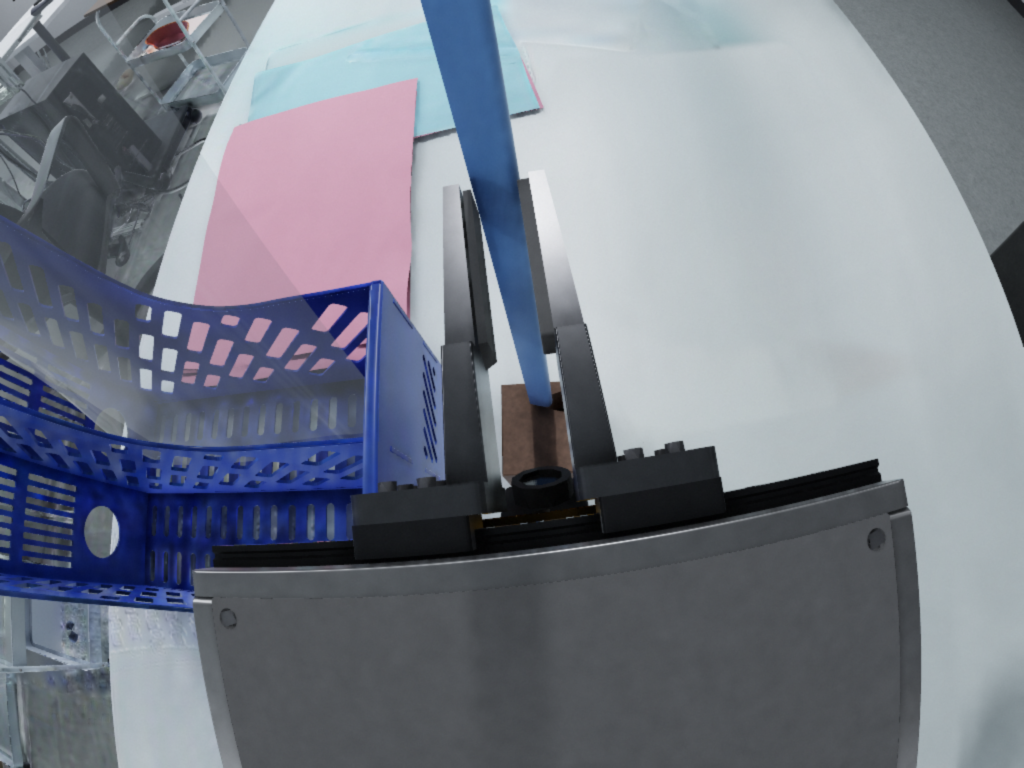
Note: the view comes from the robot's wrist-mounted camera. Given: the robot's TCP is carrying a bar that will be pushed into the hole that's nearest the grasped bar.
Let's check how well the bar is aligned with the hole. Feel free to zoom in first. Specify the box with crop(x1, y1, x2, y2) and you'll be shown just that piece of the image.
crop(500, 350, 600, 450)
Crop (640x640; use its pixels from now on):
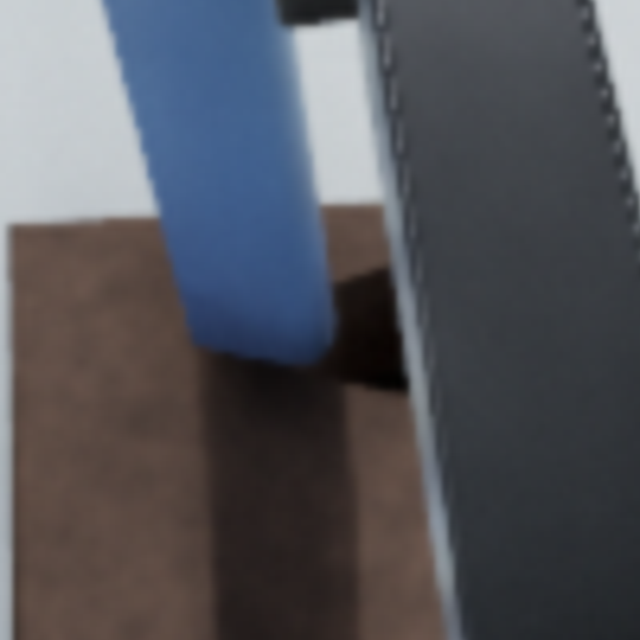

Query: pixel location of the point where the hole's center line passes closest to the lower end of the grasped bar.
(365, 321)

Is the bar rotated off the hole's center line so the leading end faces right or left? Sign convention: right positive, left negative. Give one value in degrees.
-1

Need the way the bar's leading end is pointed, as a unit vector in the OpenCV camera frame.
[0.12, 0.35, 0.93]

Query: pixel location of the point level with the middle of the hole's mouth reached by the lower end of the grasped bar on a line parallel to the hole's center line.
(266, 334)

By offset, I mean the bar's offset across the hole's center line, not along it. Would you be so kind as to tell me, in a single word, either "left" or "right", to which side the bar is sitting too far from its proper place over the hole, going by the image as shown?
left

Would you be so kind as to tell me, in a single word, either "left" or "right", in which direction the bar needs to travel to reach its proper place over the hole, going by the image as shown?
right

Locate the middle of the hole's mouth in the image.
(366, 330)

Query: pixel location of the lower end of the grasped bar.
(263, 325)
